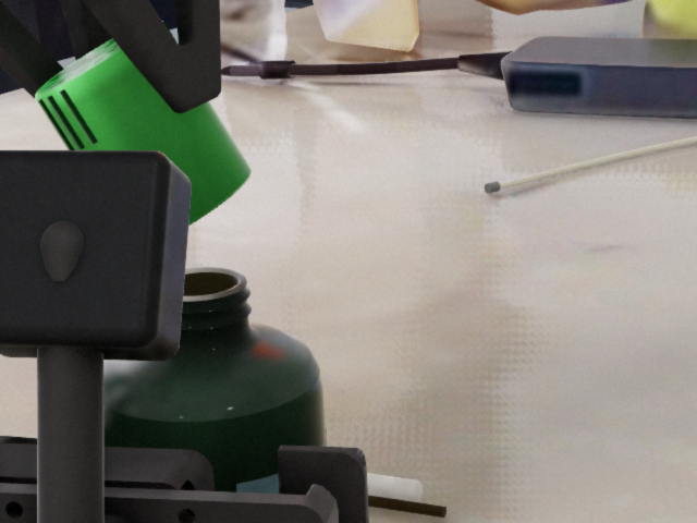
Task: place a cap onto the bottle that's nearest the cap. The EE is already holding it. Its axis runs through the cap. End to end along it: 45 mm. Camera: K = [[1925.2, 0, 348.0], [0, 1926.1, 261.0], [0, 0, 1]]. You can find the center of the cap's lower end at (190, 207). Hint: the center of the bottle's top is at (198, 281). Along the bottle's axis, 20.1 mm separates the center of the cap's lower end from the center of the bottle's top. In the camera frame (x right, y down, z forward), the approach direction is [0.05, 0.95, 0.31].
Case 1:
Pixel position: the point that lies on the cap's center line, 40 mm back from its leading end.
(106, 74)
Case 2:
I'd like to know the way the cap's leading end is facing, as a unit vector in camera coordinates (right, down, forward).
[0.50, 0.82, 0.26]
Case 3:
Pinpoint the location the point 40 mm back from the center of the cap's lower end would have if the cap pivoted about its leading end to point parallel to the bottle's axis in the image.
(178, 53)
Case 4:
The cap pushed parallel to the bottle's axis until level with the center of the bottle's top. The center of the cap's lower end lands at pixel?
(196, 282)
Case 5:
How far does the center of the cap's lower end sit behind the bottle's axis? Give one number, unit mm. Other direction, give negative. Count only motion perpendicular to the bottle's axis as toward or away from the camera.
-0.7
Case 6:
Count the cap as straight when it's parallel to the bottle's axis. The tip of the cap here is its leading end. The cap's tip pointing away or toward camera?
toward
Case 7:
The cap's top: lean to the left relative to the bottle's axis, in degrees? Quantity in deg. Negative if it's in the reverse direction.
27
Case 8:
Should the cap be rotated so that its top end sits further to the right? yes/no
yes
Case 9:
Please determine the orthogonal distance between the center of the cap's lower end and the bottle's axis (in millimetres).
0.8 mm
